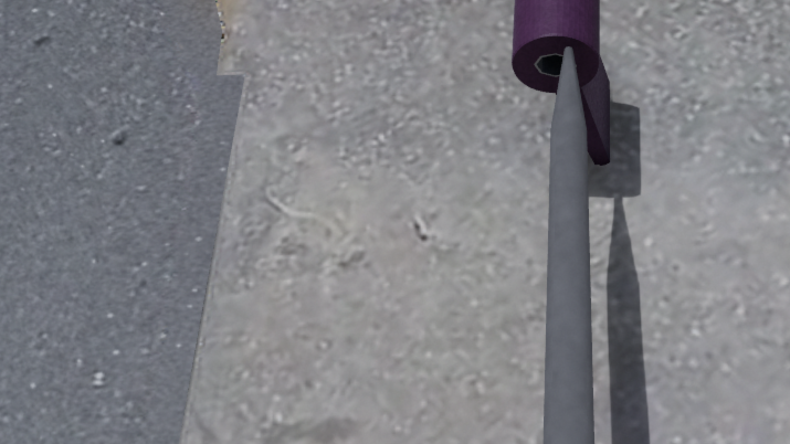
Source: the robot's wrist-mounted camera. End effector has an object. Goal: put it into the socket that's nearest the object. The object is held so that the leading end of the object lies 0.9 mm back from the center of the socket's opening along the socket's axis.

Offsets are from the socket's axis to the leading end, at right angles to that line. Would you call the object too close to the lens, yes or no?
Yes

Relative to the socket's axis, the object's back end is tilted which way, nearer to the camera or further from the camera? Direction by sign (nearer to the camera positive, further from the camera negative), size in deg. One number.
4.1

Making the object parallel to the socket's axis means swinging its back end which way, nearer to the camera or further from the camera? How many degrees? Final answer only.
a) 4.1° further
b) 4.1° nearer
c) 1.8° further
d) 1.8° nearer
a

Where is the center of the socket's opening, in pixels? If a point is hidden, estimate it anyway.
(555, 65)

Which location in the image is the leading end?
(568, 49)

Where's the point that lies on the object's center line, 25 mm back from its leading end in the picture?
(568, 129)

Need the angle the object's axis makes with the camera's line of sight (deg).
44.3

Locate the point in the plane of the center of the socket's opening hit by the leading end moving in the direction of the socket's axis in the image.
(568, 46)

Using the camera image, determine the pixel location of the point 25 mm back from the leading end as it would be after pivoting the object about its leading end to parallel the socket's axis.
(567, 134)
